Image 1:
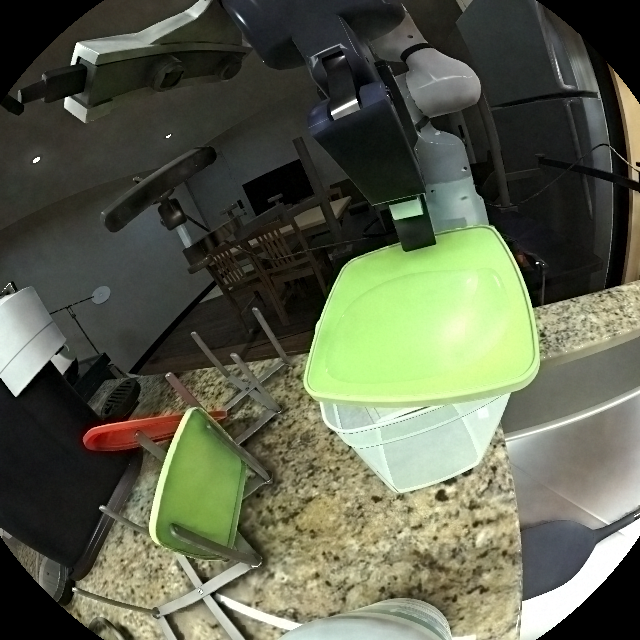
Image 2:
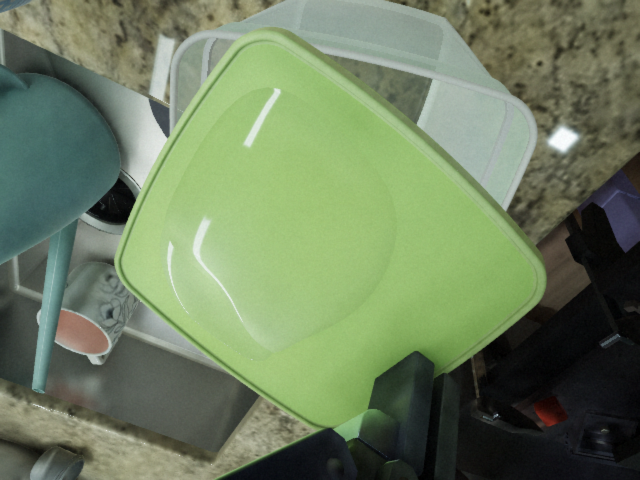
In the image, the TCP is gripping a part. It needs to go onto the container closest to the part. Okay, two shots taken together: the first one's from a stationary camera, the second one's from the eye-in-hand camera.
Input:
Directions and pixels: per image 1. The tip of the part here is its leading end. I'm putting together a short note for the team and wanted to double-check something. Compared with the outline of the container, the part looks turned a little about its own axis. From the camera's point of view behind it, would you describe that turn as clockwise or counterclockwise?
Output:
Clockwise
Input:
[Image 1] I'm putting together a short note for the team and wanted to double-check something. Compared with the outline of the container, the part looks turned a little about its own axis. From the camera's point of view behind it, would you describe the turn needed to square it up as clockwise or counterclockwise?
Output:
Counterclockwise
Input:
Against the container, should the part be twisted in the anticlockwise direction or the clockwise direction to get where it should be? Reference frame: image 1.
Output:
anticlockwise
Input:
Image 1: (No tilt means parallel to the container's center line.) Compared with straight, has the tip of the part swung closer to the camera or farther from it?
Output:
farther
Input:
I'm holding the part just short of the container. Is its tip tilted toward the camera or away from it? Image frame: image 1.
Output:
Away from the camera.
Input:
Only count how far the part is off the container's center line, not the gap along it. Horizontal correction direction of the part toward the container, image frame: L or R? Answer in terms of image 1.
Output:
L
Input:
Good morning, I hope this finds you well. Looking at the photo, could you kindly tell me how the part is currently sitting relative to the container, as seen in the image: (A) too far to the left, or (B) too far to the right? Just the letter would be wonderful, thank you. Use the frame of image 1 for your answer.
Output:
B
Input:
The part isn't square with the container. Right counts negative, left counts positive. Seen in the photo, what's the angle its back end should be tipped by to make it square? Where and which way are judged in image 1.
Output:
-8°
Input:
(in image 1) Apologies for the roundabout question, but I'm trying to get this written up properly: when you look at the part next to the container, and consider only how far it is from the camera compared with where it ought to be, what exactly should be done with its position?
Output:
Move it farther from the camera
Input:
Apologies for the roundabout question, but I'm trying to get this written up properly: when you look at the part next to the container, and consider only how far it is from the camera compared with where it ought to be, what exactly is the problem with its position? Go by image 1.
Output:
It's too close to the camera
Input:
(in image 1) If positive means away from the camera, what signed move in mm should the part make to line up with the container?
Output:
+1.4 mm
